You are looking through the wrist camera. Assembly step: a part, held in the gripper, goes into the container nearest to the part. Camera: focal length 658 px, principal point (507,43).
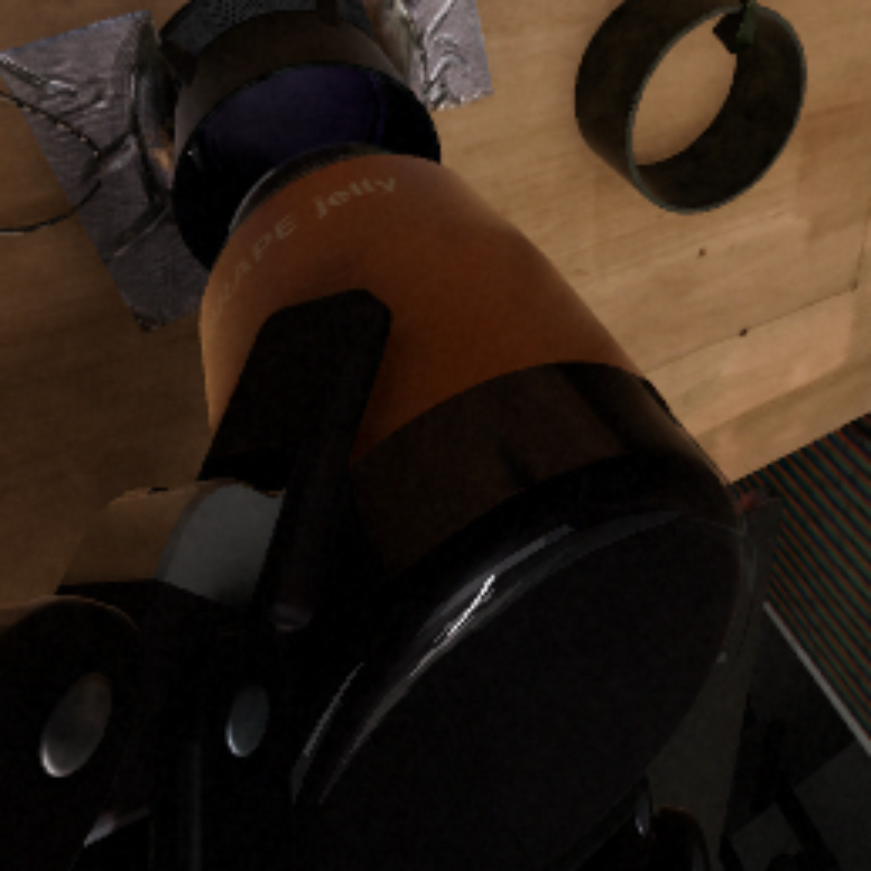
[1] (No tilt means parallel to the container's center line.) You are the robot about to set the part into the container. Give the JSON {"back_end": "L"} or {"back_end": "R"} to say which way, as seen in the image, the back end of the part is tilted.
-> {"back_end": "R"}
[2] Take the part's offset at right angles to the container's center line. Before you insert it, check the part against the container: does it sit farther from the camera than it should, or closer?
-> Farther
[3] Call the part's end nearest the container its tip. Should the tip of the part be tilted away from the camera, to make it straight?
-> No
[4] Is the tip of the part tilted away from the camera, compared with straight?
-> Yes
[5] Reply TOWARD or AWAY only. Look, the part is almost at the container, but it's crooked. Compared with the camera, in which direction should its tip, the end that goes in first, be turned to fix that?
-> TOWARD
